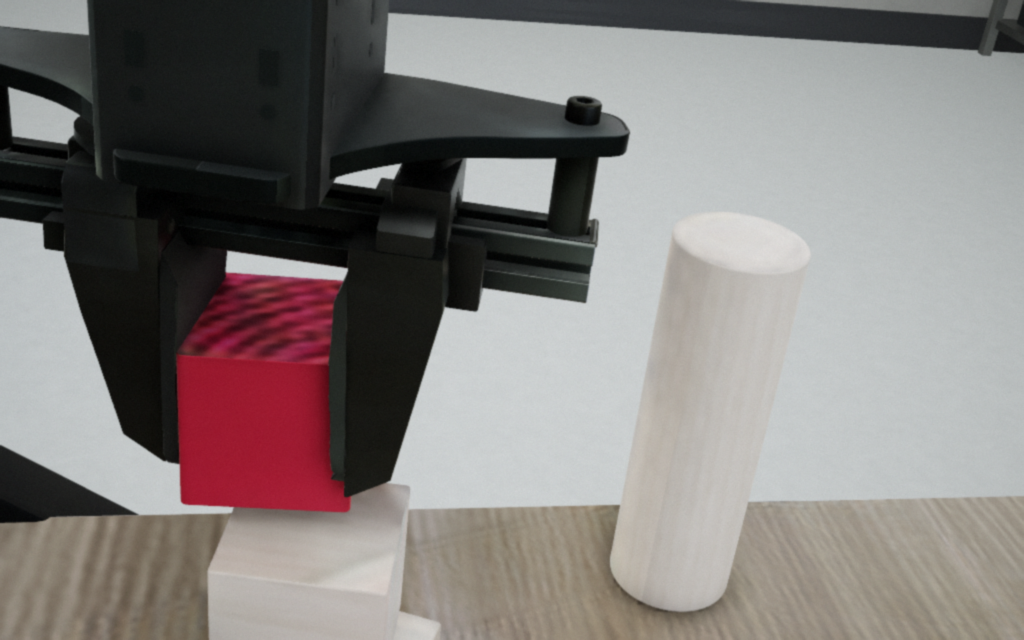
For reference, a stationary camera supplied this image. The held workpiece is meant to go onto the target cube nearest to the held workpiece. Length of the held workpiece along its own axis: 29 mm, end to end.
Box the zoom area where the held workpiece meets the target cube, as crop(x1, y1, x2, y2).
crop(60, 190, 510, 640)
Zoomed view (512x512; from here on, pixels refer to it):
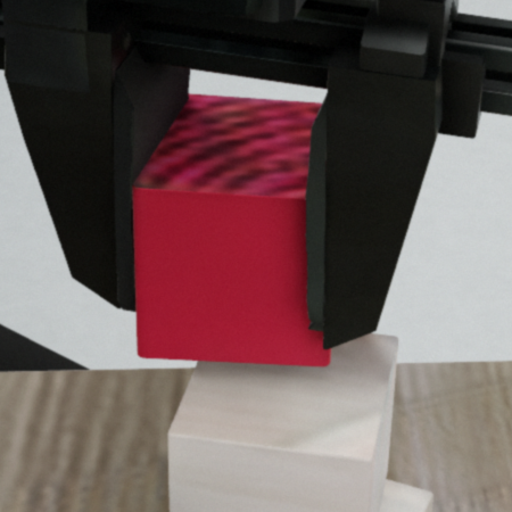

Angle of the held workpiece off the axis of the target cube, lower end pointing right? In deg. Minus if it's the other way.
0

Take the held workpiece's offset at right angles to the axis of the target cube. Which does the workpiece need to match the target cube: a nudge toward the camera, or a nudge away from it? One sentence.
It needs a nudge toward the camera.

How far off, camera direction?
13 mm too far from the camera.

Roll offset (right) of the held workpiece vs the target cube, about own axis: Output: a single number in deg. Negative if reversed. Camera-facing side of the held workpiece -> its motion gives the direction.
7

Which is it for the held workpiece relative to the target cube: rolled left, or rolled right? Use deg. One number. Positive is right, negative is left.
7

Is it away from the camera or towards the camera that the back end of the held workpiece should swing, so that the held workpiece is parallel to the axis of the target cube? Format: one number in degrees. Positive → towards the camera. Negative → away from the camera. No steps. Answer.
0
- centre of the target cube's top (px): [290, 380]
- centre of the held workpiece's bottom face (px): [244, 305]
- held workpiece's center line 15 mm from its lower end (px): [245, 225]
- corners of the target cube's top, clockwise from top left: [216, 311], [400, 333], [373, 458], [165, 432]
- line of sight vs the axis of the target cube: 51 degrees
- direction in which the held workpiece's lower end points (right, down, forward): [-0.11, 0.87, 0.49]
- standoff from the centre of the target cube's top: 5 mm
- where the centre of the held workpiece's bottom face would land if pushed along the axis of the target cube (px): [243, 329]
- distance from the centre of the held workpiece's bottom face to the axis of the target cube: 15 mm
